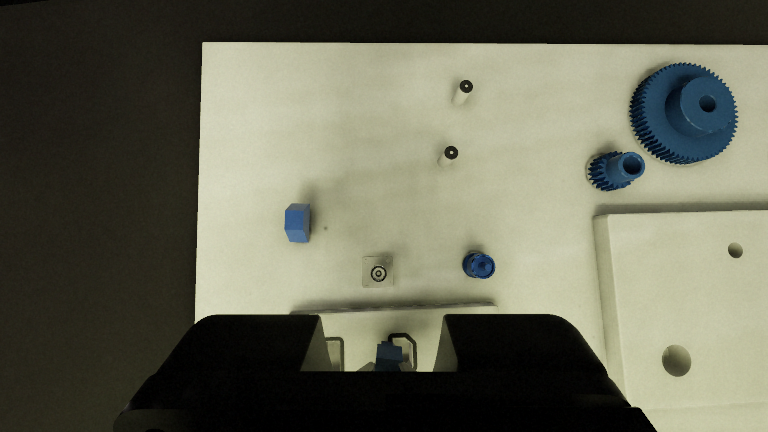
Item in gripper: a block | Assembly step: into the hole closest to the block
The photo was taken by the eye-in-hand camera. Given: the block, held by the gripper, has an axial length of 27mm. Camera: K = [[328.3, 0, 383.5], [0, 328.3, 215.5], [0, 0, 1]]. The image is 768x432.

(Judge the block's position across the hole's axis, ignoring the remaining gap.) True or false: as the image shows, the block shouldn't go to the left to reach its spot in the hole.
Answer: True

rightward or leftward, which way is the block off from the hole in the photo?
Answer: leftward

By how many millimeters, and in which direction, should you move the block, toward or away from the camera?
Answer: 3.0 mm away from the camera

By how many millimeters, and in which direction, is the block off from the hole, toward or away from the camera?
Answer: 3.0 mm toward the camera

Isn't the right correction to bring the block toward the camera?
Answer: No

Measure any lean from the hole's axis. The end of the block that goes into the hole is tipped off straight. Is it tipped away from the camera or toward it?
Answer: toward

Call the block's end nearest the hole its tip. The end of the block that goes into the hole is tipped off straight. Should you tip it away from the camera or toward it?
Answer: away

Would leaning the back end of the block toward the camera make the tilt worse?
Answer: No

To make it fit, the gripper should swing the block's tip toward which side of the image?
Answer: Left
